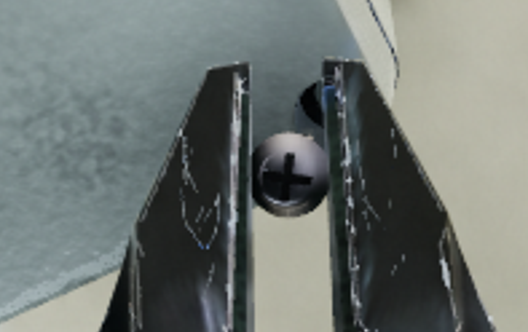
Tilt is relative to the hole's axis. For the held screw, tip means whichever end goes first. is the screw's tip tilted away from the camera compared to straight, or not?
yes
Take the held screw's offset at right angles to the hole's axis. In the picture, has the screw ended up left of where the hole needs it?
Yes
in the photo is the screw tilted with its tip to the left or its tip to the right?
right
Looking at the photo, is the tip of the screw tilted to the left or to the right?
To the right.
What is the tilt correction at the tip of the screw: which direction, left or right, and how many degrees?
Left, 1.7°
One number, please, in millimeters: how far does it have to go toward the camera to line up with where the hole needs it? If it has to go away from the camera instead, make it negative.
+3.6 mm
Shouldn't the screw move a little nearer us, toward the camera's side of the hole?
Yes
